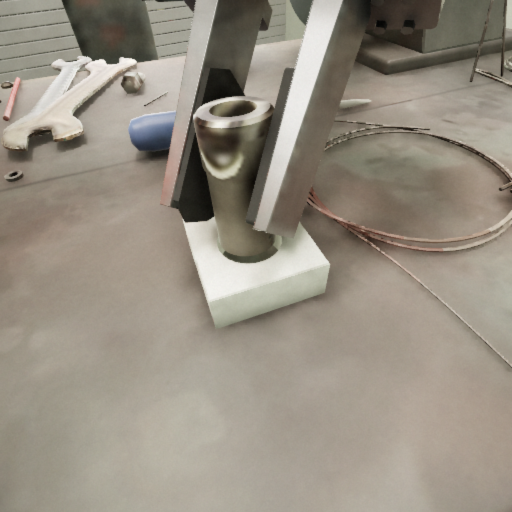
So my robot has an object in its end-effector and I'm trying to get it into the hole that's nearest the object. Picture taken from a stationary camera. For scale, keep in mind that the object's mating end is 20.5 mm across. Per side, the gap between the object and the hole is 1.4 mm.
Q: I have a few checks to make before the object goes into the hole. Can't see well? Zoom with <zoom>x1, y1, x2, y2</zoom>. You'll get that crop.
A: <zoom>130, 60, 380, 310</zoom>
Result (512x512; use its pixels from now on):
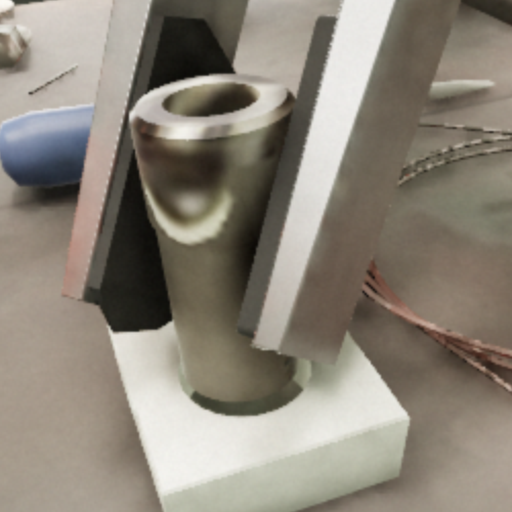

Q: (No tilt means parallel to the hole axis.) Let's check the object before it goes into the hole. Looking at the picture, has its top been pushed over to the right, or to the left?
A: Left

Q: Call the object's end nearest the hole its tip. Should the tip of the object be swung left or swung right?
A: It should be swung left.

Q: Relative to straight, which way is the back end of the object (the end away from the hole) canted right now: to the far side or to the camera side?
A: Far side

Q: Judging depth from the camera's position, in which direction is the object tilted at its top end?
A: Away from the camera's position
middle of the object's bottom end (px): [241, 362]
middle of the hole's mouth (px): [244, 367]
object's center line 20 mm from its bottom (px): [228, 262]
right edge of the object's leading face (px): [299, 356]
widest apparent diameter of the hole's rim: 133 px
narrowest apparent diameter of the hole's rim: 91 px
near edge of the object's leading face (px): [244, 401]
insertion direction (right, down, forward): [0.04, 0.69, 0.73]
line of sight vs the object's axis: 51 degrees
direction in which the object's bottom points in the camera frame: [0.08, 0.73, 0.68]
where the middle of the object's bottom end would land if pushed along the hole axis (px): [241, 367]
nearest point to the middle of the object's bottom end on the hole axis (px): [244, 362]
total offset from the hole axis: 0.5 mm
